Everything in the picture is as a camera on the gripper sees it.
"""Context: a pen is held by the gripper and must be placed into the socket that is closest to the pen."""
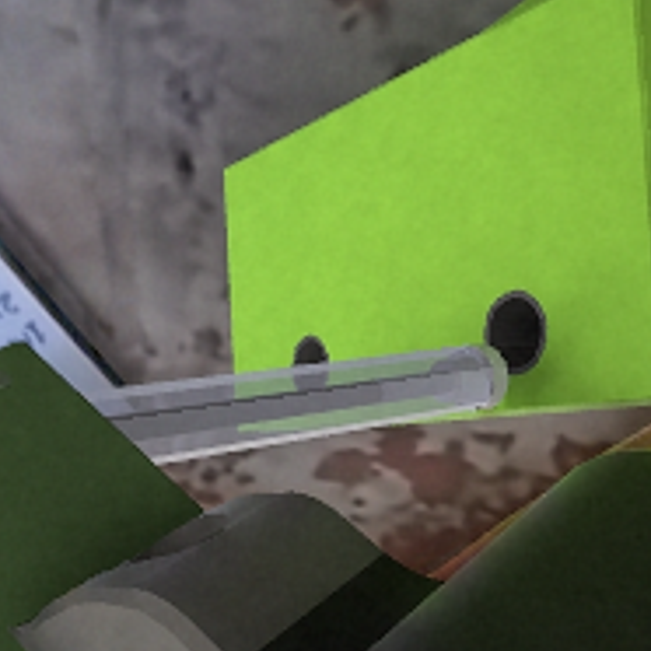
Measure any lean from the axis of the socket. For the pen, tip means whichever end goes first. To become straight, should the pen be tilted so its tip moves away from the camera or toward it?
It should be tilted so its tip moves toward the camera.
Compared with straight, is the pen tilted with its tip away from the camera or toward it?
It's tilted with its tip away from the camera.
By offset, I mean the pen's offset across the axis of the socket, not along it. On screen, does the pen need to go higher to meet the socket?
Yes
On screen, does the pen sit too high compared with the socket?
No
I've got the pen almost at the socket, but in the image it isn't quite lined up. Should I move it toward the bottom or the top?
top
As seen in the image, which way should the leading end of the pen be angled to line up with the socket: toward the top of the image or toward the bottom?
bottom
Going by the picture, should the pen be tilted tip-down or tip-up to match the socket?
tip-down
